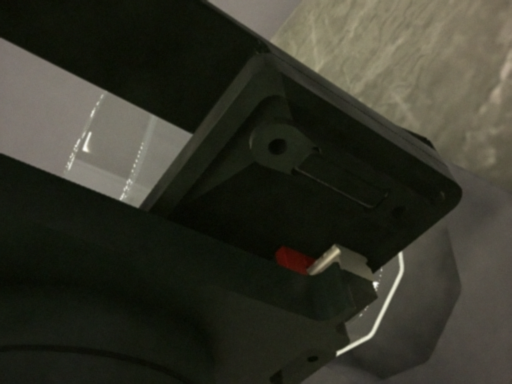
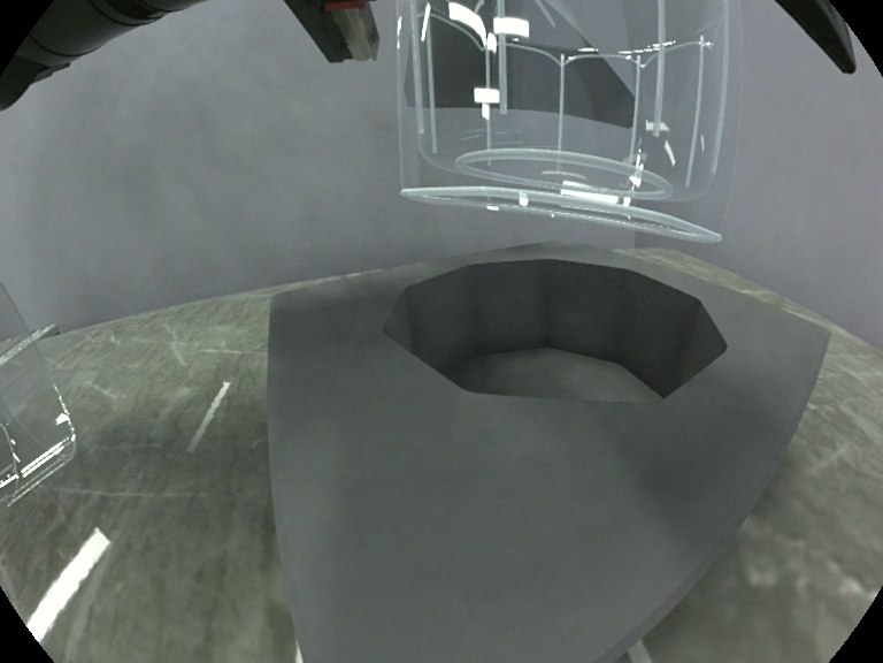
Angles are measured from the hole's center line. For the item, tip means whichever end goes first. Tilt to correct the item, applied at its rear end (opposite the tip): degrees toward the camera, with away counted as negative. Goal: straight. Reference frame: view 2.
8°
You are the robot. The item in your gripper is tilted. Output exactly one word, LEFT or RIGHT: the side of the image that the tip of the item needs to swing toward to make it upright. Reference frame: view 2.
RIGHT
